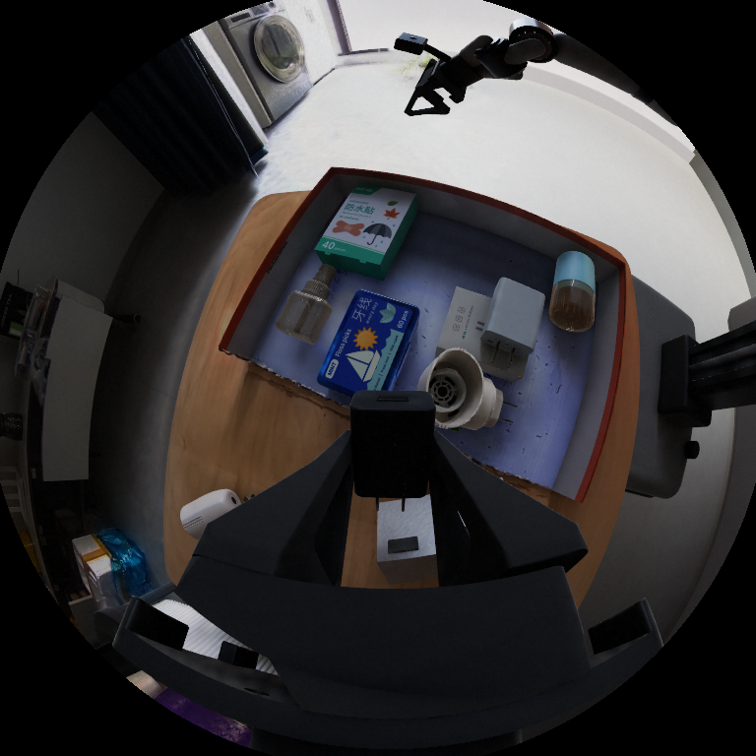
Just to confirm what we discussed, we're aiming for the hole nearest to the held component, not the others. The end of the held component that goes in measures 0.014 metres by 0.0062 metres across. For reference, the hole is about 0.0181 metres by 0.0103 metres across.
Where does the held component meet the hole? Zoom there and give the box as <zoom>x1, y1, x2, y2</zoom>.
<zoom>310, 430, 470, 590</zoom>
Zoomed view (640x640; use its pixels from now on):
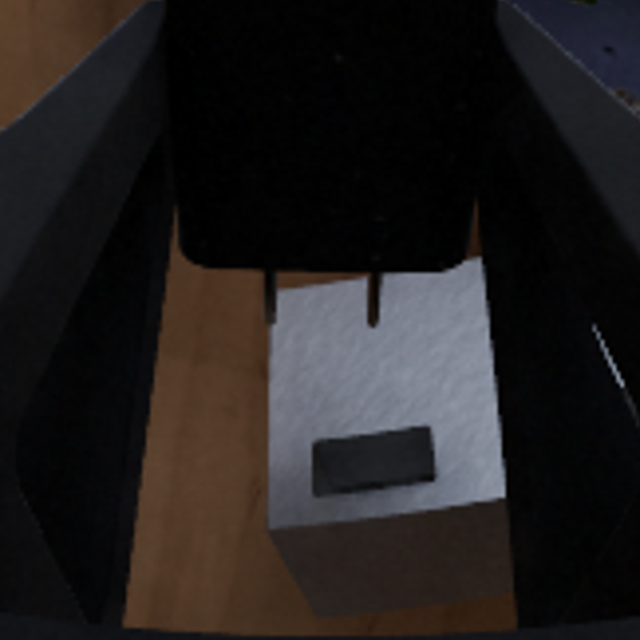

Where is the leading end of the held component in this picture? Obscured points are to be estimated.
[321, 311]

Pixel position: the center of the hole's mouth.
[372, 461]

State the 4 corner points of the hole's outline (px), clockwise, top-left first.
[311, 440], [431, 424], [437, 481], [312, 497]

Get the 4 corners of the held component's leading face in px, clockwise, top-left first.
[266, 293], [377, 295], [378, 329], [263, 327]

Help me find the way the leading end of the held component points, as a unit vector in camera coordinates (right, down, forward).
[0.00, 0.95, 0.31]

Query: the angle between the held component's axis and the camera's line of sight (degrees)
45 degrees

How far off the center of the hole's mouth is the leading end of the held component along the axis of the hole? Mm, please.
36.5 mm

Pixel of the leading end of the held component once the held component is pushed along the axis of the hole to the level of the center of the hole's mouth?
[370, 452]

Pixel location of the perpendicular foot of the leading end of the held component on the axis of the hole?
[323, 321]

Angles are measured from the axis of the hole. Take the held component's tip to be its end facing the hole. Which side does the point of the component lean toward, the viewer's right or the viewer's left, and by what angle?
The viewer's left, 14°

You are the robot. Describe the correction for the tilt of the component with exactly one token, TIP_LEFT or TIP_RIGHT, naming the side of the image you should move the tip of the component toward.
TIP_RIGHT

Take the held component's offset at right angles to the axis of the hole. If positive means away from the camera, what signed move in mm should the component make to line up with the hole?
-1.7 mm

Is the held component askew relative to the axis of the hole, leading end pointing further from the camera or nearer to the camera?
Nearer
